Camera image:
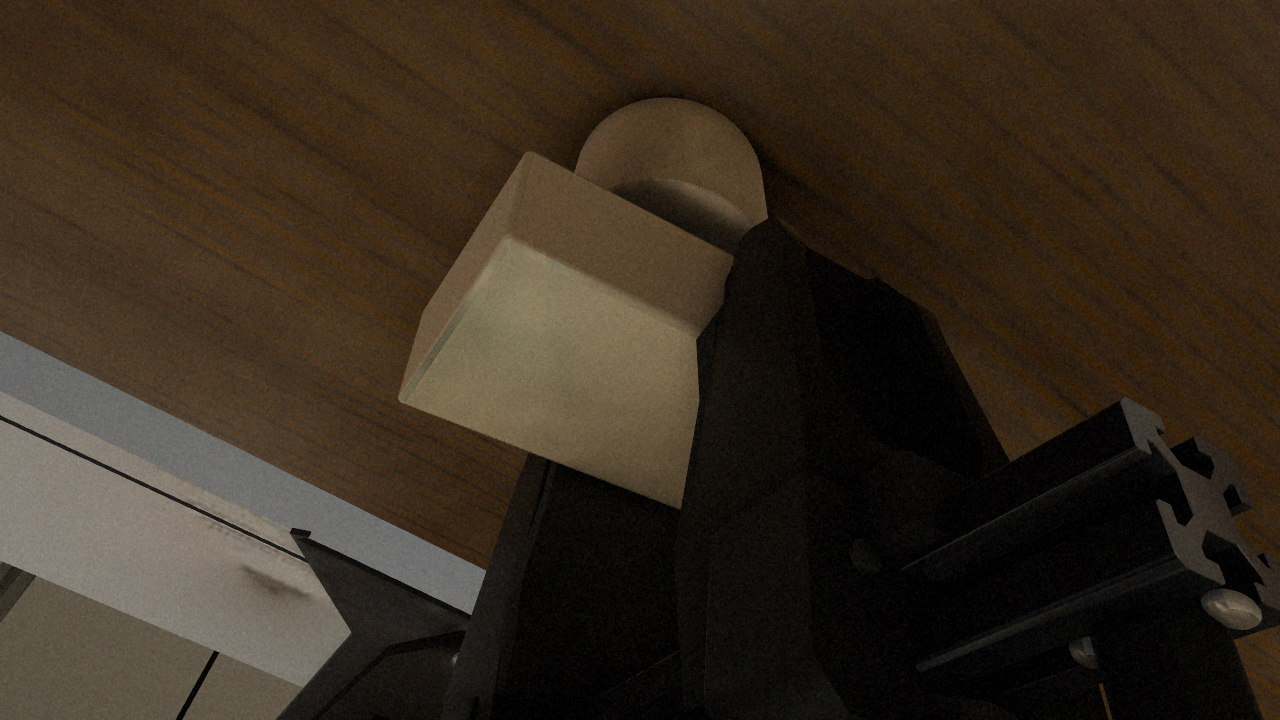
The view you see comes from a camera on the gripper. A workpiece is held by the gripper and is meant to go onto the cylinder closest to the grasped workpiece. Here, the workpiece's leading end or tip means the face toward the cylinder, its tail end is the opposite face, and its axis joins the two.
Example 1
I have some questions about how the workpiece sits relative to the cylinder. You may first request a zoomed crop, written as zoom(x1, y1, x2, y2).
zoom(210, 0, 920, 710)
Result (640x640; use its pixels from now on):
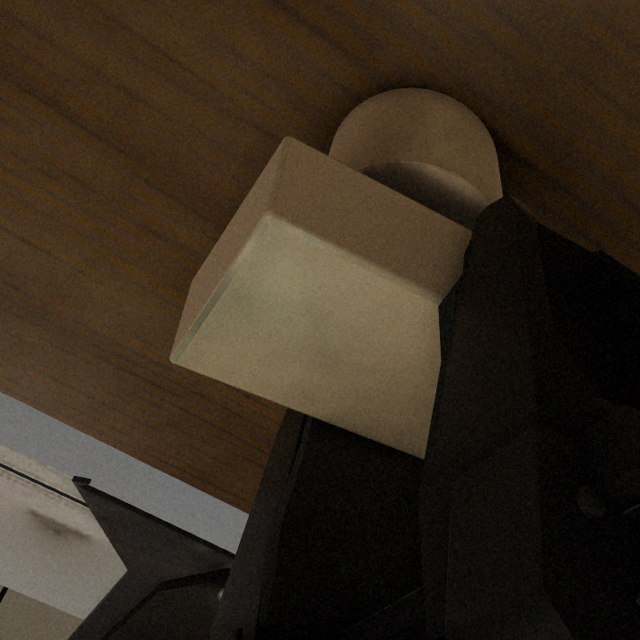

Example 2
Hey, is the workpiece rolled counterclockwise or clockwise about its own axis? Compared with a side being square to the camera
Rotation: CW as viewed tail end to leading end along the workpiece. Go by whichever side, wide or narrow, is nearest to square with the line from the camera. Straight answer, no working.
Clockwise

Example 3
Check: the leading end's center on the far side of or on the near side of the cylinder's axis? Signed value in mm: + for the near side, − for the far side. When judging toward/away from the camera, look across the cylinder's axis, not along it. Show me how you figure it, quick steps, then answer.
Leading end at (434, 308), cylinder at (408, 256)
Gap along the axis ≈ 7.3 mm
Pushed straight on, it lands at (435, 280)
Its miss has a component of 22.3 px to the far side
Scale that way ≈ 5.8 px/mm
Offset = 22.3 / 5.8 = 3.8 mm
So: -3.8

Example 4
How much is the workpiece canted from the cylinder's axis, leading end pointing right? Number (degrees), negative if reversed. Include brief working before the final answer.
Leading end at (434, 308)
10 mm back along its center line: (432, 364)
If it were straight, that would be at (434, 352)
The difference has a component of 0.8 px left
At about 7.64 px/mm, that's 0.8 / 7.64 = 0.1 mm
Its tail end leans asin(0.1 / 10) = 1° that way, so its leading end points right
So: 1

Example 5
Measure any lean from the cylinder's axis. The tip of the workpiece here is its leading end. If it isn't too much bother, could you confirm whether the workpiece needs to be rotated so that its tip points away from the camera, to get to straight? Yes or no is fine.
Yes

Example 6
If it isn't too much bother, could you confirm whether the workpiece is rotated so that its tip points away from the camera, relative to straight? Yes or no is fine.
No

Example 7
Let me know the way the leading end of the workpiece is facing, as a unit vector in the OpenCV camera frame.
[0.07, -0.76, 0.65]

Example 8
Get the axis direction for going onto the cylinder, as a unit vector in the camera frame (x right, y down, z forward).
[0.06, -0.59, 0.81]

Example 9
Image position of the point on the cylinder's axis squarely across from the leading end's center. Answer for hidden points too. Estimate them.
(406, 284)

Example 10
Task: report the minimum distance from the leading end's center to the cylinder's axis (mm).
5.6
